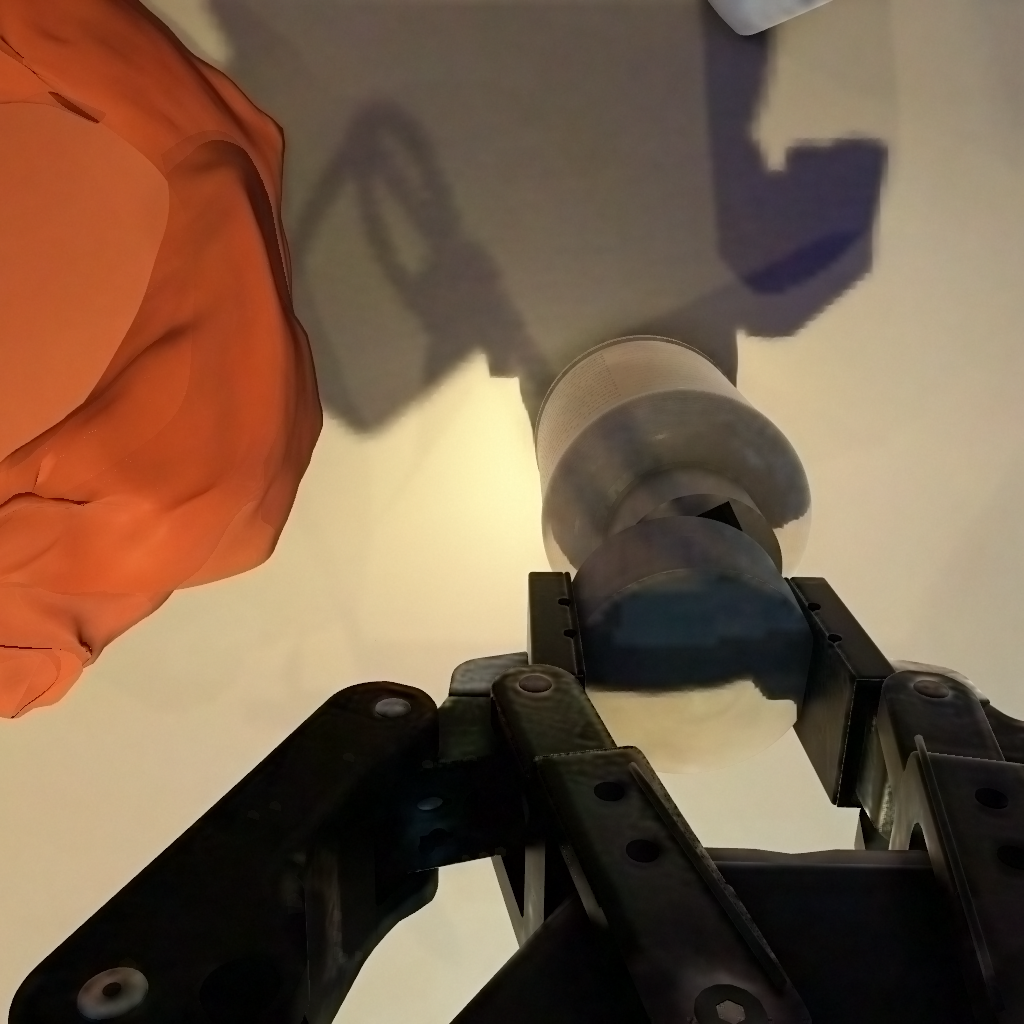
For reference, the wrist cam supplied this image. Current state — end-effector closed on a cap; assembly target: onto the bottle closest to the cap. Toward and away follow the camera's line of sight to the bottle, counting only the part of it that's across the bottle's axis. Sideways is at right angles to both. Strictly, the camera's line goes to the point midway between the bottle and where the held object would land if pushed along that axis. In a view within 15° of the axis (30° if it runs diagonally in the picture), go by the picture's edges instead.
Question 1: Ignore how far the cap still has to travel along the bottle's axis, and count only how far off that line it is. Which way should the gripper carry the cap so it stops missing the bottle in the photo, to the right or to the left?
It should carry it to the right.

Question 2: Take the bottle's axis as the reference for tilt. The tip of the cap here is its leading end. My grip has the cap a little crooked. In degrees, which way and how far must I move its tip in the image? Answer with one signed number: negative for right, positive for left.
2.8°

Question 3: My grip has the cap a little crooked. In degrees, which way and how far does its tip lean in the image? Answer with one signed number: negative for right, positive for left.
-2.8°

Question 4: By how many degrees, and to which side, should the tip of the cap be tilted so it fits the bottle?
2.8° to the left

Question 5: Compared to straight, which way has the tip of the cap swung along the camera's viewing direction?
Toward the camera

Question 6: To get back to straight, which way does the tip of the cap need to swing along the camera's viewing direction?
Away from the camera

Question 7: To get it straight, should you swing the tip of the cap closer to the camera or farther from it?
farther
